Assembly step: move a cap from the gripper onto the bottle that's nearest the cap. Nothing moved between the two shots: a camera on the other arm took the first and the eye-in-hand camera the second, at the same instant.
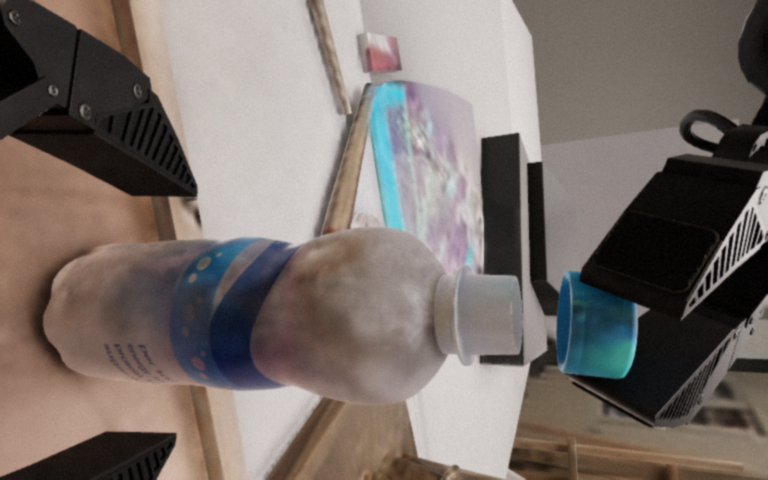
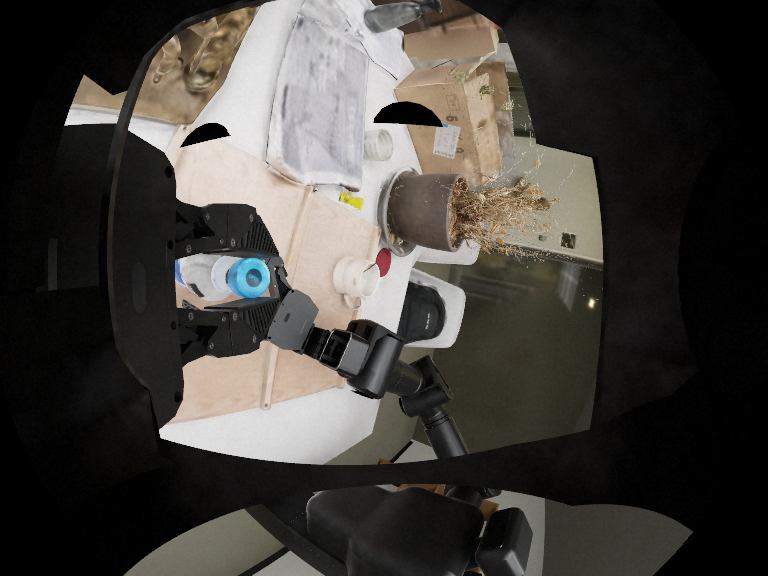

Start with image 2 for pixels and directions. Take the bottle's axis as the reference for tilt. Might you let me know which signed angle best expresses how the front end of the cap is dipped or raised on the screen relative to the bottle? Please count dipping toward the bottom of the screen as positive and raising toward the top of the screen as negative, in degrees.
+8°
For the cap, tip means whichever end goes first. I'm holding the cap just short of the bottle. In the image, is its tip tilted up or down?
Down
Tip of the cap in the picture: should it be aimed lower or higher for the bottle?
higher
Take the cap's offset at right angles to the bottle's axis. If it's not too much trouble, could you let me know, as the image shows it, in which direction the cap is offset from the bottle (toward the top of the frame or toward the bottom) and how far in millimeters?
Toward the top of the frame, 1.9 mm
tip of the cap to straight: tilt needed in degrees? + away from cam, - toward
-10°
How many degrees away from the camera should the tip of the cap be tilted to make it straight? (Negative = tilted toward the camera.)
-10°
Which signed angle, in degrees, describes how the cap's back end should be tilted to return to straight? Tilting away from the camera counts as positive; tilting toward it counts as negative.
+10°
